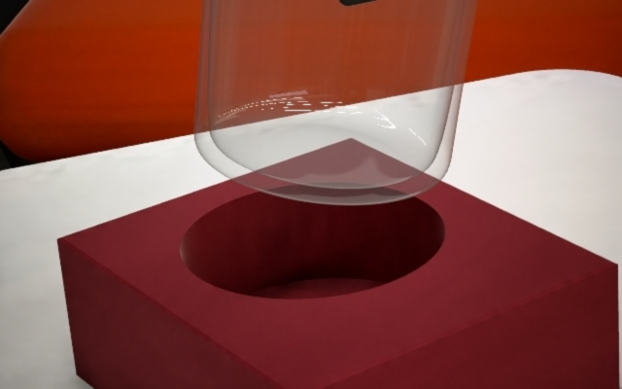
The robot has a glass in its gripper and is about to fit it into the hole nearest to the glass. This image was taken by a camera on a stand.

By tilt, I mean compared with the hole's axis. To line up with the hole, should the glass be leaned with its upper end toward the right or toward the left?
Its upper end should be leaned toward the left.

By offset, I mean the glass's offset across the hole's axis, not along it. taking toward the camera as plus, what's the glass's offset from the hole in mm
-6.3 mm

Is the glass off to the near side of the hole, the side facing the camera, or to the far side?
far

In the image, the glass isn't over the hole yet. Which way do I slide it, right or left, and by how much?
Left, 4.5 mm
